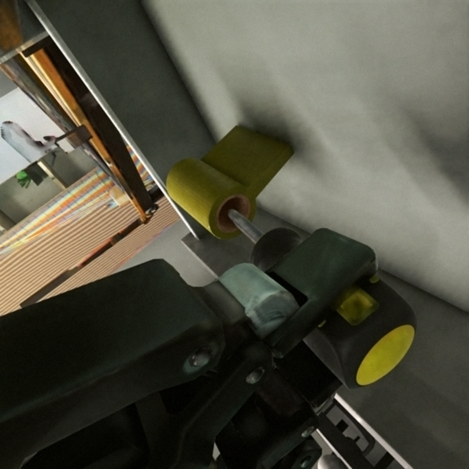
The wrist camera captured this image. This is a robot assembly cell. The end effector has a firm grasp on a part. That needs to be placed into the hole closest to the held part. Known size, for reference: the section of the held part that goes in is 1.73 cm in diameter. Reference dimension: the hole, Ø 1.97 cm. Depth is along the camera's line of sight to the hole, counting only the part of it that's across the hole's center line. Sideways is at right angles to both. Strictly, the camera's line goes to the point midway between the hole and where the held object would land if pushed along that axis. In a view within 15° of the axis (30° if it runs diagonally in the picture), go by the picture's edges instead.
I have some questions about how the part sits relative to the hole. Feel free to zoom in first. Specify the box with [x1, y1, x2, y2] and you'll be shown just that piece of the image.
[150, 150, 310, 310]
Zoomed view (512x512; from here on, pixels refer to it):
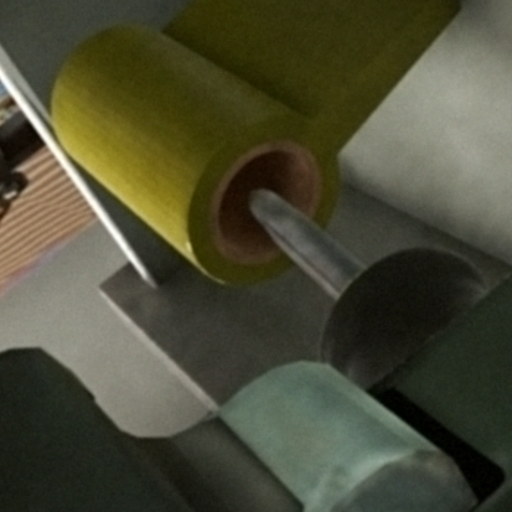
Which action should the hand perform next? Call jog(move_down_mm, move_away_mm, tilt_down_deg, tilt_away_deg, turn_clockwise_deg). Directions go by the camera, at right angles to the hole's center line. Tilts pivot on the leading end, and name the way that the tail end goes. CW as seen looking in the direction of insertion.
jog(-0.1, 11.7, -4, 5, 0)
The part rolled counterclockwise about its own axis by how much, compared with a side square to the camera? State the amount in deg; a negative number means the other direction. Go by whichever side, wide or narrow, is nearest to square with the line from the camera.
-4
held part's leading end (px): (252,194)
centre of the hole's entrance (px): (266,203)
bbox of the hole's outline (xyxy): [218, 150, 313, 255]
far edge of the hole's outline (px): (299,227)
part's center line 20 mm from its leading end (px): (313,250)
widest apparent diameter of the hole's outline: 114 px
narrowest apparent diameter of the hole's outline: 83 px
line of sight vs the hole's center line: 43°
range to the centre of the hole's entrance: 18.0 cm
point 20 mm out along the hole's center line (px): (336,253)
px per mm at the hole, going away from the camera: 4.2
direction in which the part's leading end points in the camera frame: [-0.45, -0.46, 0.76]
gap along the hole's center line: 8.4 mm
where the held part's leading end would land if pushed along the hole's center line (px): (224,174)
